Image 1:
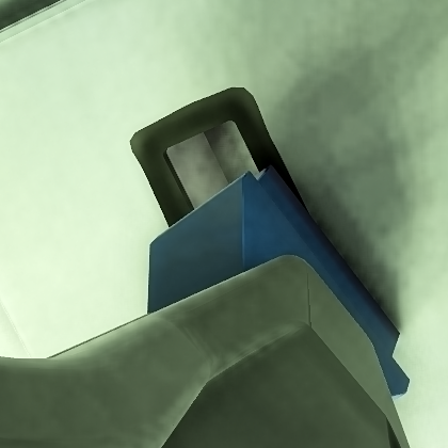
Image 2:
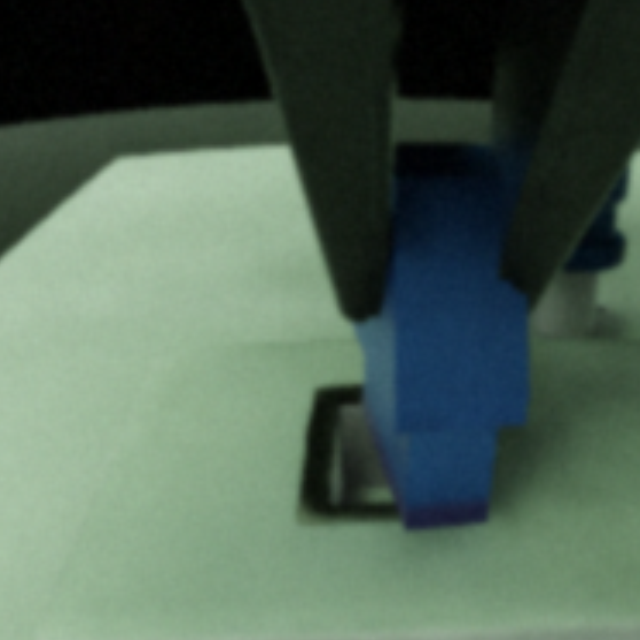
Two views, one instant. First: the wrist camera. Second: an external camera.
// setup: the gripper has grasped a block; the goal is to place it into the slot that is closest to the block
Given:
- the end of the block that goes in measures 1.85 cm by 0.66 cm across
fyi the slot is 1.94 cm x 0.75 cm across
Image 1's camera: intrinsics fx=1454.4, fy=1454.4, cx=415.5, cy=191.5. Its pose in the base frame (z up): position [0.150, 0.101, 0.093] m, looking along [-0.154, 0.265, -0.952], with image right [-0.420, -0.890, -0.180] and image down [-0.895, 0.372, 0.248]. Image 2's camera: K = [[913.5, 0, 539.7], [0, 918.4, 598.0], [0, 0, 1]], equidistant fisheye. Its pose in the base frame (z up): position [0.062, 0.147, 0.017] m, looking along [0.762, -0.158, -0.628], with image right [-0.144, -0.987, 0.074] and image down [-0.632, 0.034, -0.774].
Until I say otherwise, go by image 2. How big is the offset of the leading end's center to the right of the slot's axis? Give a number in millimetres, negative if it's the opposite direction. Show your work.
Leading end at (419, 461), slot at (373, 443)
Gap along the axis ≈ 0.9 mm
Pushed straight in, it lands at (419, 470)
Its miss has a component of 45.4 px right
Scale that way ≈ 11.43 px/mm
Offset = 45.4 / 11.43 = 4.0 mm
Answer: 4.0

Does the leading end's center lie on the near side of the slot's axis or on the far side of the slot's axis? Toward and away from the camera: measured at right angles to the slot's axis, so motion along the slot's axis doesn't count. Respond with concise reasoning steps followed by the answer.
Image 2: leading end at (419, 461), slot at (373, 443)
Image 1: leading end at (306, 270), slot at (246, 234)
Let g be the gap along the axis, d the offset away from image 2's camera, and s the offset to the right in image 2
s ≈ 4.0 mm
In image 2 it looks -1.6 mm out along the axis: 0.87 g + 0.49 d - 0.01 s = -1.6
In image 1 it looks 5.8 mm across the axis (down is positive): -0.94 d + 0.33 s = 5.8
Solving: g = 0.9 mm, d = -4.8 mm
Answer: near side

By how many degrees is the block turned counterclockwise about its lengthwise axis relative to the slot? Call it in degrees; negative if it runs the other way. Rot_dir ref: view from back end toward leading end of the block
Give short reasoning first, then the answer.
Across its leading end, its midline runs from (381, 464) to (457, 458)
Matched to the slot, that would run from (380, 460) to (458, 462)
So it's rolled about 11° counterclockwise
Answer: 11

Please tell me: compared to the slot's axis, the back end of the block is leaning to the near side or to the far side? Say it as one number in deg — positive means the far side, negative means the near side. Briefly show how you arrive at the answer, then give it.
Leading end at (419, 461)
20 mm back along its center line: (437, 235)
If it were straight, that would be at (422, 231)
The difference has a component of 3.4 px to the near side
At about 3.81 px/mm, that's 3.4 / 3.81 = 0.9 mm
Its back end leans asin(0.9 / 20) = 3° that way, so its leading end points to the far side
Answer: -3
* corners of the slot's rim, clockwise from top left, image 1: (160, 150), (234, 117), (331, 318), (257, 347)
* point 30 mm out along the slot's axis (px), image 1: (116, 357)
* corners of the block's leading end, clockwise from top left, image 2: (362, 409), (431, 404), (487, 522), (405, 531)
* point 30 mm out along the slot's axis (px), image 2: (371, 103)
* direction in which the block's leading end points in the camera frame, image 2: [-0.13, 0.75, 0.65]
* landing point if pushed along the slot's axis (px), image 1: (309, 267)

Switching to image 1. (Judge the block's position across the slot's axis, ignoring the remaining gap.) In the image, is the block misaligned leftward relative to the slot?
No

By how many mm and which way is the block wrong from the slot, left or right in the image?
5.6 mm right
